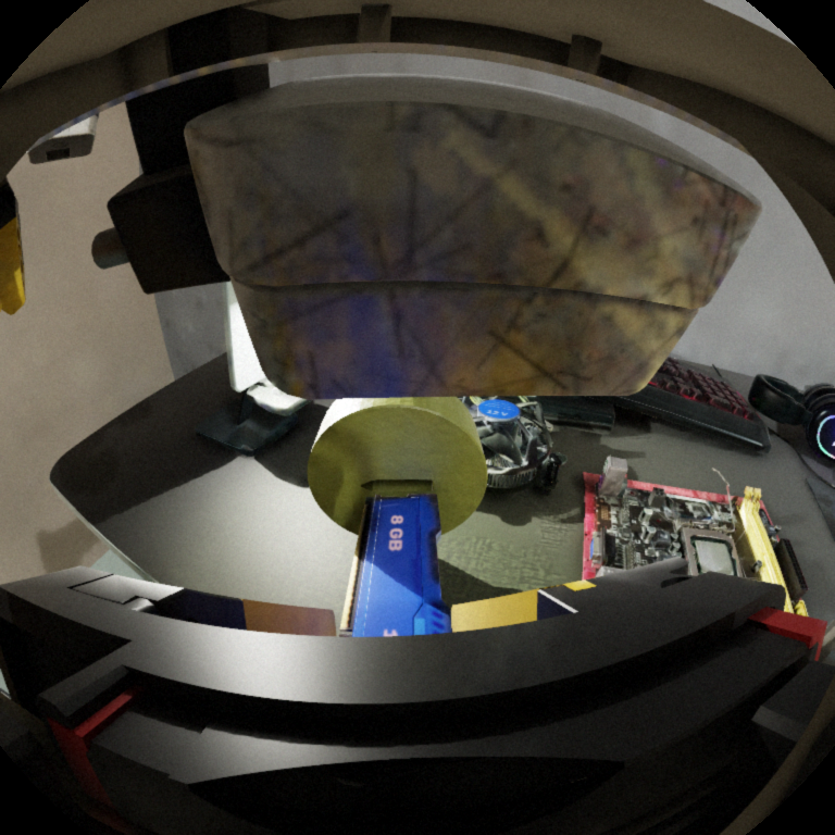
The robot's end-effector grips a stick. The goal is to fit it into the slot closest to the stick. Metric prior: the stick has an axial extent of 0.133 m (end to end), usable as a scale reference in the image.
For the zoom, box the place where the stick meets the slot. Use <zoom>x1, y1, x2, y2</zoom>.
<zoom>150, 410, 430, 690</zoom>
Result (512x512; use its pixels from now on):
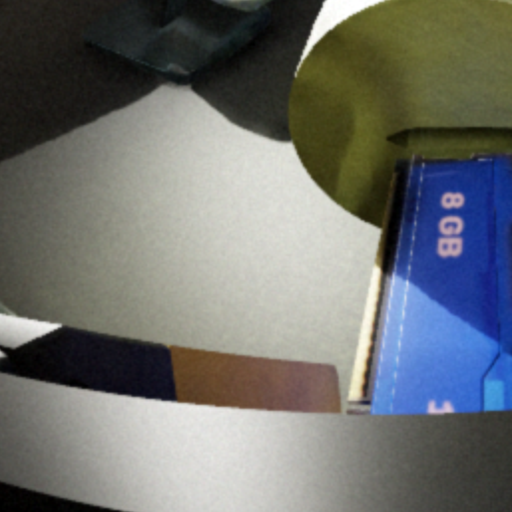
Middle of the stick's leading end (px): x=460, y=161
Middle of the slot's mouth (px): x=452, y=138
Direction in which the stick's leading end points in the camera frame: [-0.01, -0.33, 0.95]
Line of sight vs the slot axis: 41.2°
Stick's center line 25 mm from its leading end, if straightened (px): x=458, y=234
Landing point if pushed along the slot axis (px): x=460, y=155
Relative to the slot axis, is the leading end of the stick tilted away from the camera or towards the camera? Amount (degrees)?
11.5° away
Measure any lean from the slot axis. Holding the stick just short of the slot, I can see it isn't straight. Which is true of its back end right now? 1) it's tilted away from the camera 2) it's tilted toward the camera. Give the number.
2
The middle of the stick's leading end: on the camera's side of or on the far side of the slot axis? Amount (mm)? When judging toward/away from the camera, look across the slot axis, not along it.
5.6 mm to the far side
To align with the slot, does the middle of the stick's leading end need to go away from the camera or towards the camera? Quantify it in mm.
5.6 mm towards
